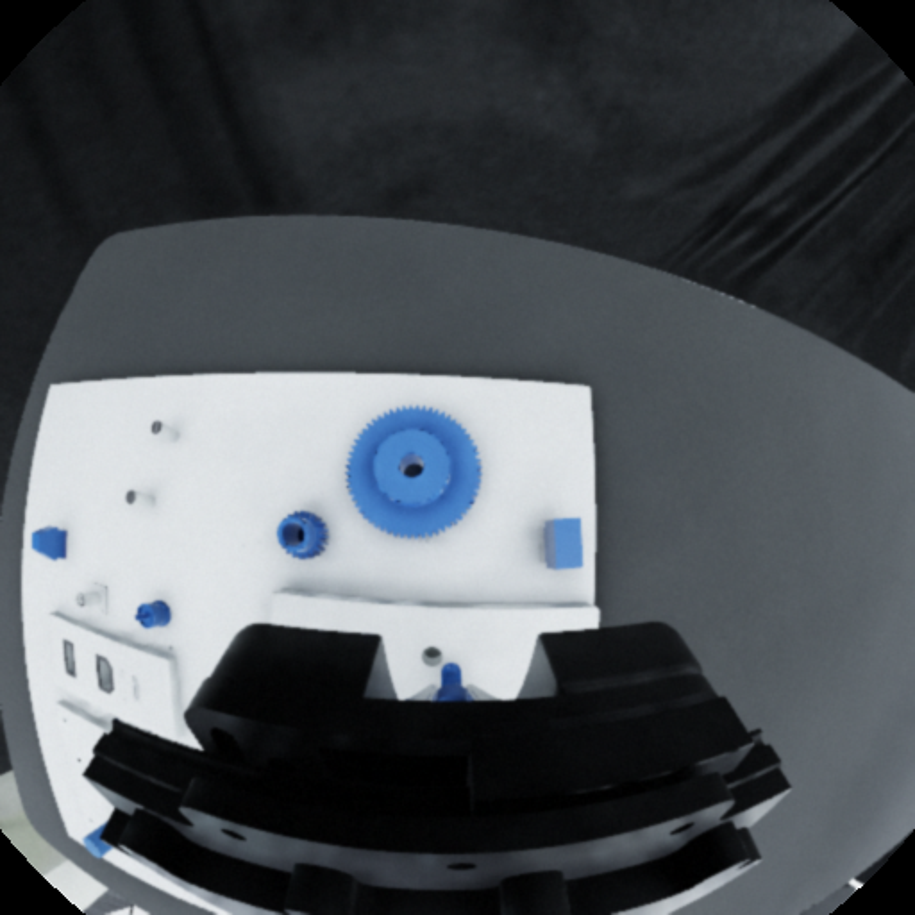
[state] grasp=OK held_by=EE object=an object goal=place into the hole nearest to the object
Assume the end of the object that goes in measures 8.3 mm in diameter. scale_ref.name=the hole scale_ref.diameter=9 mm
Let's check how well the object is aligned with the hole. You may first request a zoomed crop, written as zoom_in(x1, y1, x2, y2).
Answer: zoom_in(350, 570, 530, 750)
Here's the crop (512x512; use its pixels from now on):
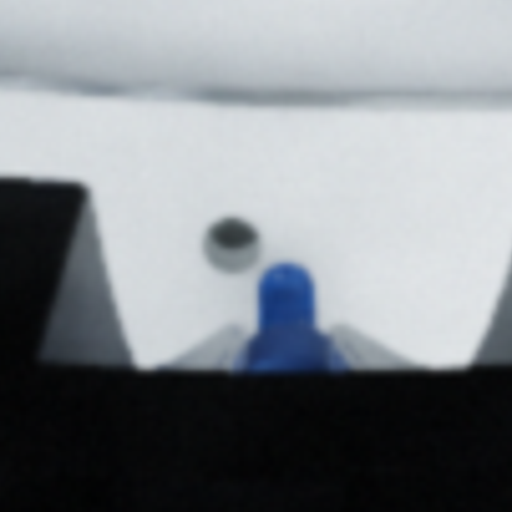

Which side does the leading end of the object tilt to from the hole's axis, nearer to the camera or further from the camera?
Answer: nearer

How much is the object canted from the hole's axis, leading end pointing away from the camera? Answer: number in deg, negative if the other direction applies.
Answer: -15

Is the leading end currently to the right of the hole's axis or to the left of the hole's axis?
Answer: right

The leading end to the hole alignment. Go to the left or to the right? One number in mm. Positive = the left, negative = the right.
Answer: 8

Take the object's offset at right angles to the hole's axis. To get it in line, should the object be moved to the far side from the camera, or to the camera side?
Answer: To the camera side, 5 mm.

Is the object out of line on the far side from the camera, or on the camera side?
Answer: On the far side from the camera, 5 mm.
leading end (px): (286, 282)
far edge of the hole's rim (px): (232, 273)
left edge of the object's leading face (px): (258, 282)
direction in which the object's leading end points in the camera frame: [-0.03, -0.04, 1.00]
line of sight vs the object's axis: 32°

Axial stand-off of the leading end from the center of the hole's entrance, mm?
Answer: Hard to tell at this size: about 0 to 9 mm. A closer look would help.
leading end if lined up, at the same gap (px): (231, 249)
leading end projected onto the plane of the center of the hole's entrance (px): (285, 279)
